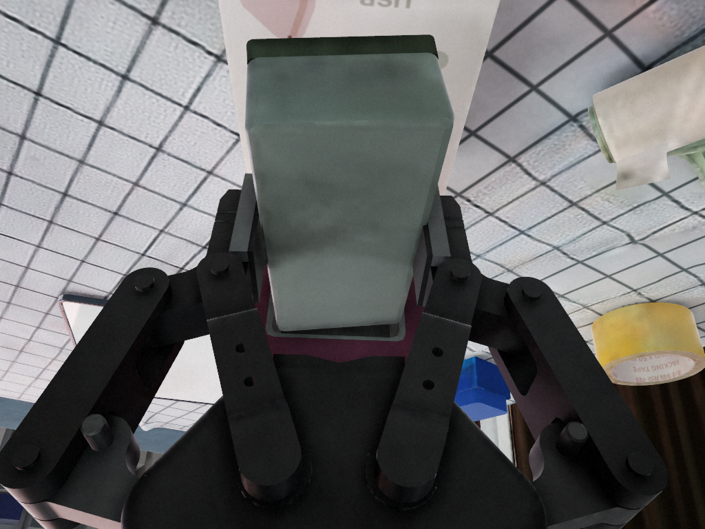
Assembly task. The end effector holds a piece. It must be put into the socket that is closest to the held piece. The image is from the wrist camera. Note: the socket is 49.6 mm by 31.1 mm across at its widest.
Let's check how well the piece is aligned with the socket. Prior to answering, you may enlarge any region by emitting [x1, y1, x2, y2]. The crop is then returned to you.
[180, 0, 550, 370]
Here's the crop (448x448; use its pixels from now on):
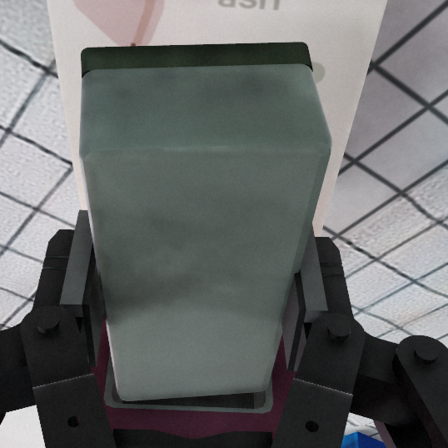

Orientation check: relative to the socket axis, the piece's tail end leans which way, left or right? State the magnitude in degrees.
0.0°

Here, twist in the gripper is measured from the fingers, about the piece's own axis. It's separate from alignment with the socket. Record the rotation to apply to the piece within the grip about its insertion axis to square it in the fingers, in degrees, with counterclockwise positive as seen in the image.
-5.7°

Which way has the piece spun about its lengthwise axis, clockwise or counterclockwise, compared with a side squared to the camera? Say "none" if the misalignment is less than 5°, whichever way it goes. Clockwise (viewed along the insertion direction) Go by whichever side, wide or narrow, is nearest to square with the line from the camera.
counterclockwise

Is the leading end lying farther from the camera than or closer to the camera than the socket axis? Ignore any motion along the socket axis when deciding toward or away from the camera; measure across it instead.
farther

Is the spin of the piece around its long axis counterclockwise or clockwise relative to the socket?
counterclockwise

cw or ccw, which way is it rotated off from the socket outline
ccw
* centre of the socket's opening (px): [190, 362]
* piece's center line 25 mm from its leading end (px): [192, 318]
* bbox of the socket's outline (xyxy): [110, 319, 265, 409]
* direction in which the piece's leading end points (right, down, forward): [-0.04, 0.52, 0.86]
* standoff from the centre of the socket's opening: 0.5 mm
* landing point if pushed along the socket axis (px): [190, 358]
